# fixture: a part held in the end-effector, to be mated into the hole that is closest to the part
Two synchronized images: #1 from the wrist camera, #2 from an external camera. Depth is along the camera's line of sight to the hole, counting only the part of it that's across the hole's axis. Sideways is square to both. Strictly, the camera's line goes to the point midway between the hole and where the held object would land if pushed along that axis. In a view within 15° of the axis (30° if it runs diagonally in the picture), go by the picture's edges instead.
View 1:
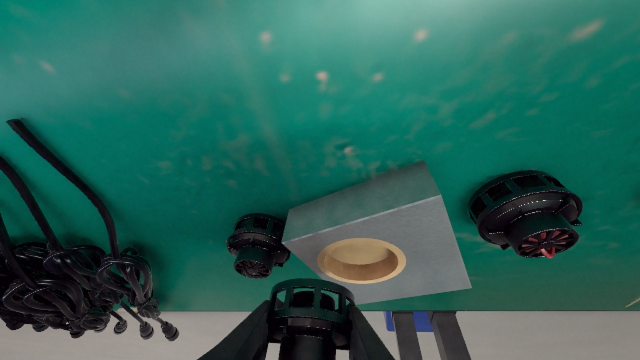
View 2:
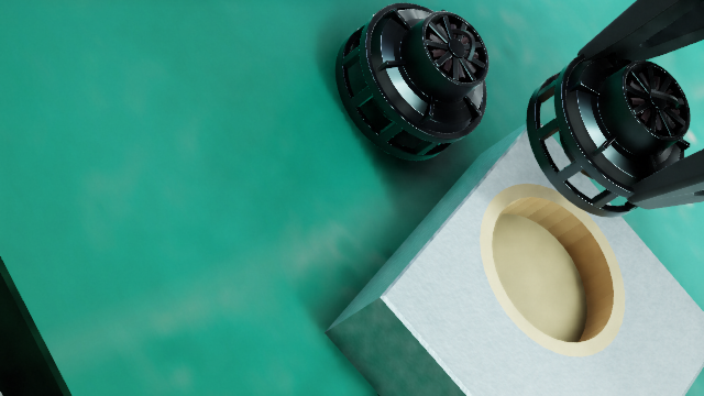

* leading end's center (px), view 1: [312, 297]
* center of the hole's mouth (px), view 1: [360, 263]
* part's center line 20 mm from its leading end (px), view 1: [307, 351]
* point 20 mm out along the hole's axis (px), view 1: [363, 303]
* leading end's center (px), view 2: [587, 146]
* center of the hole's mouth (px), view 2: [553, 269]
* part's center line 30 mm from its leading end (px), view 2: [668, 92]
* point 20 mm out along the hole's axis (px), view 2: [606, 236]
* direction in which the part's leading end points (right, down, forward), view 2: [-0.57, 0.41, 0.71]
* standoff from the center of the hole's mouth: 21 mm
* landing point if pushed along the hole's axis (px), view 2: [534, 181]
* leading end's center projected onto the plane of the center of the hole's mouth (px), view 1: [316, 256]

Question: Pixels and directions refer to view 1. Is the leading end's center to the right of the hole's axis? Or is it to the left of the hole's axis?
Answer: left

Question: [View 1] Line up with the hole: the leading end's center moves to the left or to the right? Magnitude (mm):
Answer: right, 23 mm

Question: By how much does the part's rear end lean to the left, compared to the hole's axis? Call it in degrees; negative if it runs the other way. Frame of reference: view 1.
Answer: 0

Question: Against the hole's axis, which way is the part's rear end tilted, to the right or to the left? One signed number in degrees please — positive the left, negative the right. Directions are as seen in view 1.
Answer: 0

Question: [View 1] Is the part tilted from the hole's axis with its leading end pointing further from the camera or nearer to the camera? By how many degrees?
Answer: nearer, 1°

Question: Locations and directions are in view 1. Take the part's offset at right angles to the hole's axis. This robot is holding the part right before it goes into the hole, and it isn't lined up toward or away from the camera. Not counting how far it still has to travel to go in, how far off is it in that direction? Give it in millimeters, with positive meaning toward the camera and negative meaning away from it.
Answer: +6 mm

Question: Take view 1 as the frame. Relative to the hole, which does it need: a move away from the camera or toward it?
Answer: away
